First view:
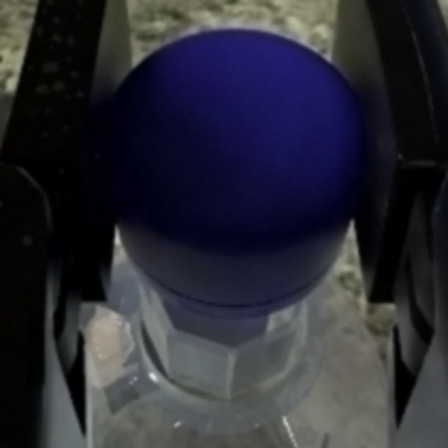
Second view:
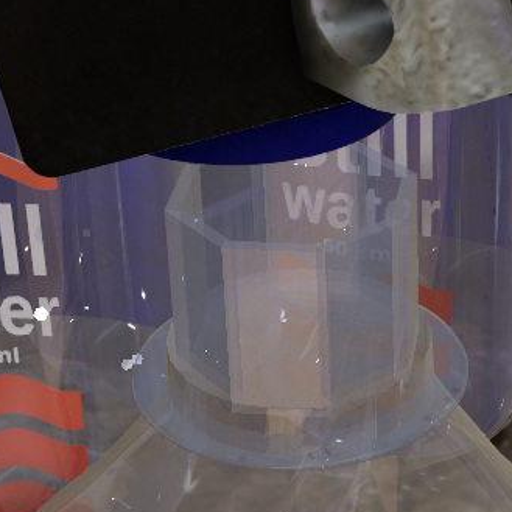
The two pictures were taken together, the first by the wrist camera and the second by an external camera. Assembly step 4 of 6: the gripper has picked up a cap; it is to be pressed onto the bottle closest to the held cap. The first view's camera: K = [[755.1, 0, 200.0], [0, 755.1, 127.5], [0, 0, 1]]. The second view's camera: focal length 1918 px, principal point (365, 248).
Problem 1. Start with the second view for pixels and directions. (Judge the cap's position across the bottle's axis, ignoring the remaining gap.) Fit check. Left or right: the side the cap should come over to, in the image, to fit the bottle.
Right
